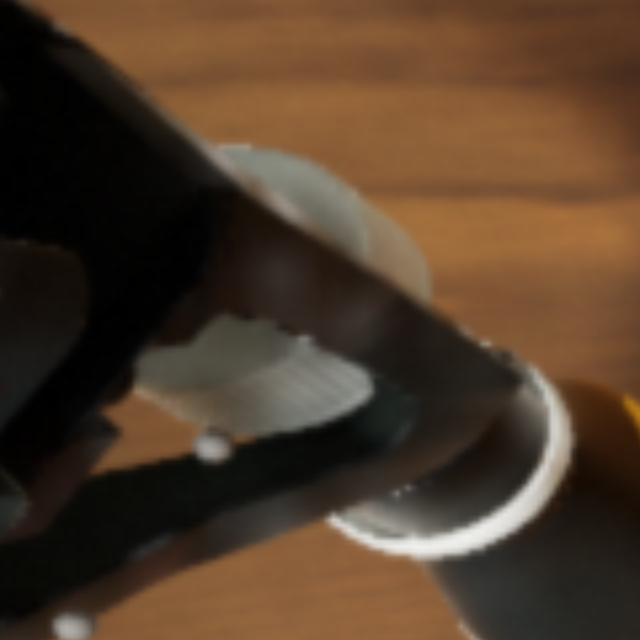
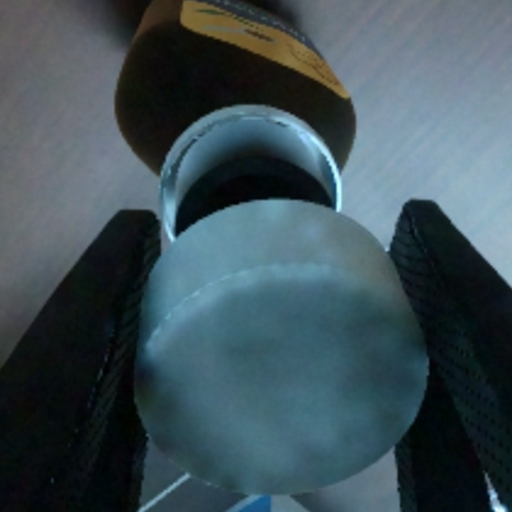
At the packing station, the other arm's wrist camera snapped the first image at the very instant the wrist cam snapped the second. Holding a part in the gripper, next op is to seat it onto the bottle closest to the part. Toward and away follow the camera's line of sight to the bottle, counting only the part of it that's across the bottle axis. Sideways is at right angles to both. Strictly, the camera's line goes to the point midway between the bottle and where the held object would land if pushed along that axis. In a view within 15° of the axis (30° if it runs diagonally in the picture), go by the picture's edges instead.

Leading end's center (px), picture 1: x=282, y=313
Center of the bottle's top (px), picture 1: x=383, y=407
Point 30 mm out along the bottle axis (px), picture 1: x=245, y=315
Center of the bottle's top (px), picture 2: x=256, y=235
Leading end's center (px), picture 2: x=273, y=318
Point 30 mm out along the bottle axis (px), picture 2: x=275, y=352
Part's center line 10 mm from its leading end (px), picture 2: x=281, y=370
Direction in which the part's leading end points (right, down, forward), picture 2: [-0.10, -0.49, 0.87]
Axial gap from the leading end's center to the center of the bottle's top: 26.6 mm
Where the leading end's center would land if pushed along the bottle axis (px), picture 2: x=257, y=221
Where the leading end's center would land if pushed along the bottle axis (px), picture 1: x=400, y=395

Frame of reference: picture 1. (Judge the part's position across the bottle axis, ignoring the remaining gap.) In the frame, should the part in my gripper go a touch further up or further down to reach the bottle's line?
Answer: down

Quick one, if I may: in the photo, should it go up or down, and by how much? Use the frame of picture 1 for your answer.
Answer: Down, 2.4 mm
